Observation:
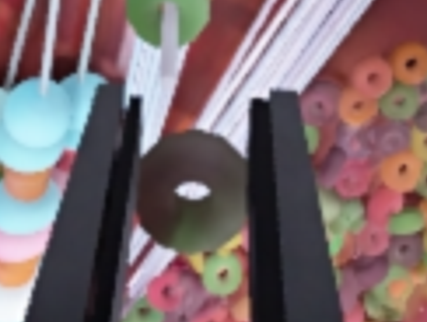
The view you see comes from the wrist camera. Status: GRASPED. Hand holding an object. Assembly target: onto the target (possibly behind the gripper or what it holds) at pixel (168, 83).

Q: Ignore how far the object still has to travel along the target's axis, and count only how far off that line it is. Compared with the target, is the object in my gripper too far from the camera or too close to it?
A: It's too far from the camera.
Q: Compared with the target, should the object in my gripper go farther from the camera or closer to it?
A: It should go closer to the camera.
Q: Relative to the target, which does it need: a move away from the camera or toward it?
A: toward
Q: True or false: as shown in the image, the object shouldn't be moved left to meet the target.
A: False
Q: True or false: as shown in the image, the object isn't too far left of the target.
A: True
